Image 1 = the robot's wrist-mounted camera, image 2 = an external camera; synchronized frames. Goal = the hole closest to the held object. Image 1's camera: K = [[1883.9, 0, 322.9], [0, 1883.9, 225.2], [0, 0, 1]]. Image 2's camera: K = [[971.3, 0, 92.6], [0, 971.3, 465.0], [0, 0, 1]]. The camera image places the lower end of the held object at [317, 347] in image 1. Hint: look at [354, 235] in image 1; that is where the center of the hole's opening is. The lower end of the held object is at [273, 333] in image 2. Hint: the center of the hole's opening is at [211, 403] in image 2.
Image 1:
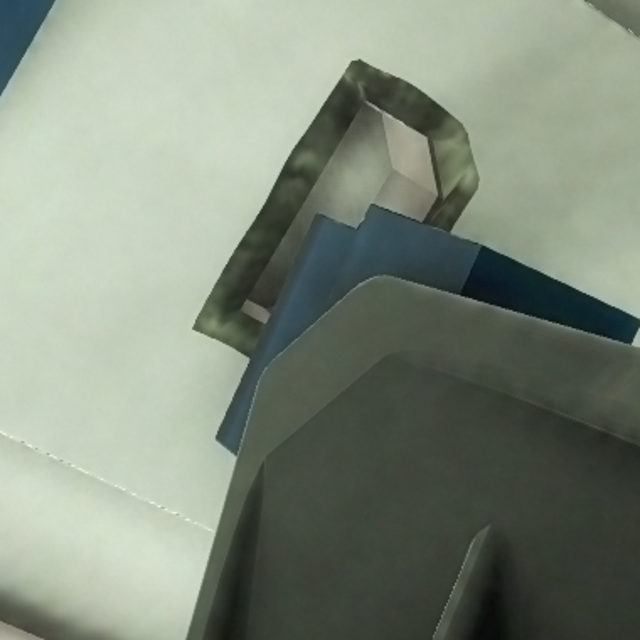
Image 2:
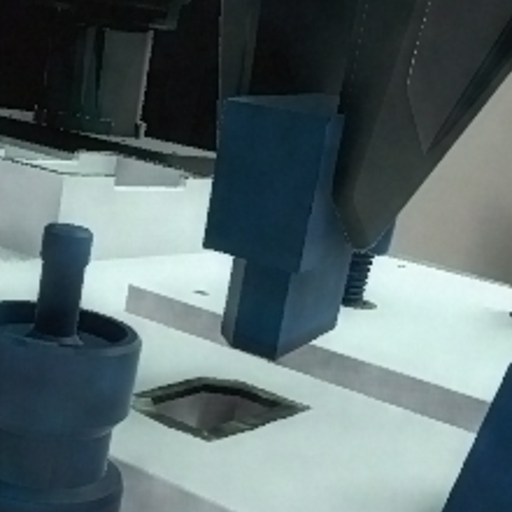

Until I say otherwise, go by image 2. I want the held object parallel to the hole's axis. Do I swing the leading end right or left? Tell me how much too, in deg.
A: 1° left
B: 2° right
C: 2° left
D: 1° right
C
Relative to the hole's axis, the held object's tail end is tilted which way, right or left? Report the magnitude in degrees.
2° left
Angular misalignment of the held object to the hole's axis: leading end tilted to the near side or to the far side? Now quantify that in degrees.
5° to the far side
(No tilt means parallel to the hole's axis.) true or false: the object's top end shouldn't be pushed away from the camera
false
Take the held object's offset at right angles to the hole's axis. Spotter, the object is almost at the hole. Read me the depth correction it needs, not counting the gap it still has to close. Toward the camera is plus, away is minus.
+5.9 mm
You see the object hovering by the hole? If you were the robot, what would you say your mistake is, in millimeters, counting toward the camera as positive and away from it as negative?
-5.9 mm
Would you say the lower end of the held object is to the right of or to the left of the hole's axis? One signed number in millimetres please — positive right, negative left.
5.6
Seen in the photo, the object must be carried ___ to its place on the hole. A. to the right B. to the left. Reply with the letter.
B
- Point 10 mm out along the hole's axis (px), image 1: [404, 271]
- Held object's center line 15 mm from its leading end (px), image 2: [297, 210]
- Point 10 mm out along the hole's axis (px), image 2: [228, 323]
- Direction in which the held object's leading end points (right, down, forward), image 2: [-0.10, 0.88, 0.46]
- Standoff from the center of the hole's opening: 8.5 mm
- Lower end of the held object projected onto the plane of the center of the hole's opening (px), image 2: [258, 398]
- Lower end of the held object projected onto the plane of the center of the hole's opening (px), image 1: [279, 312]
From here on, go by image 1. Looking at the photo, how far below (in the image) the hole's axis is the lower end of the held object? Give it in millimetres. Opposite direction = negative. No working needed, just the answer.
5.5
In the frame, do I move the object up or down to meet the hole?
up
